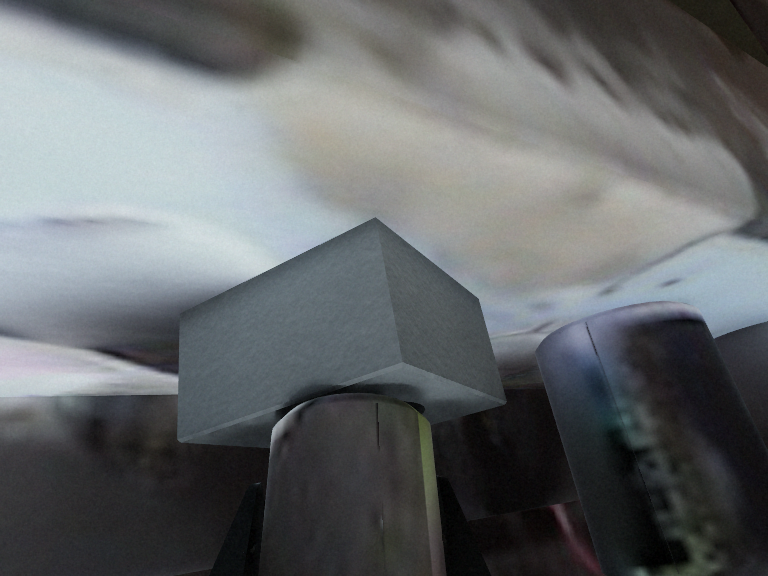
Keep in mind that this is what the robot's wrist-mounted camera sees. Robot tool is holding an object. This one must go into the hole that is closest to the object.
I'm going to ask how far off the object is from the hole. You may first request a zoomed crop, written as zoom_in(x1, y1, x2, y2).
zoom_in(100, 156, 520, 576)
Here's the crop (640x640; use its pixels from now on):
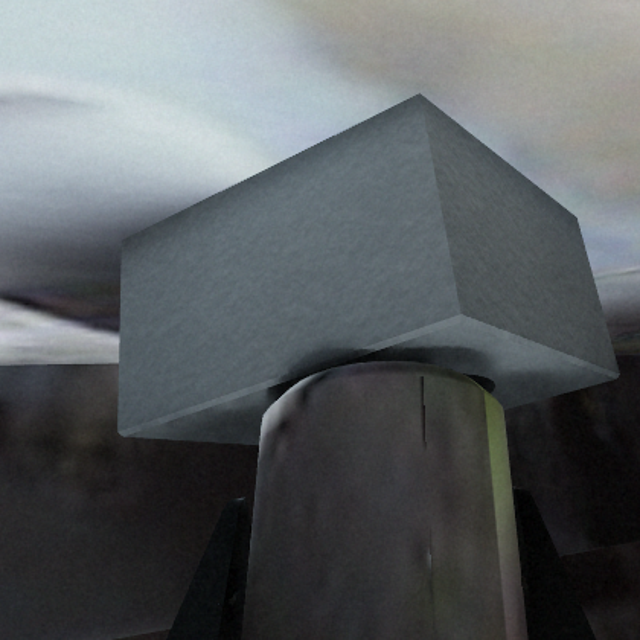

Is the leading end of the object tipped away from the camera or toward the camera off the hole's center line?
away

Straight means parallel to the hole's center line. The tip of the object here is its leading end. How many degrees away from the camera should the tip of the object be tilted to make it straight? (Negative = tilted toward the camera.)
-10.2°

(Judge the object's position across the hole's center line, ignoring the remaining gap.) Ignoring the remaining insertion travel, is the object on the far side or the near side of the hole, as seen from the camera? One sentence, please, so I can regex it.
It is on the near side.

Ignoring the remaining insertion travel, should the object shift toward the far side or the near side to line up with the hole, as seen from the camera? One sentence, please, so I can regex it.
It should shift toward the far side.

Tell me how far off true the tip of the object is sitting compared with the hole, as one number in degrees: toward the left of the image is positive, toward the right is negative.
-7.3°
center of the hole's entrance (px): [379, 407]
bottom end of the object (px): [383, 402]
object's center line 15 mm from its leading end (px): [383, 549]
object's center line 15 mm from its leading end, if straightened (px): [403, 550]
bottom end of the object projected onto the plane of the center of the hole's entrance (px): [379, 376]
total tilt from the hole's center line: 12.5°
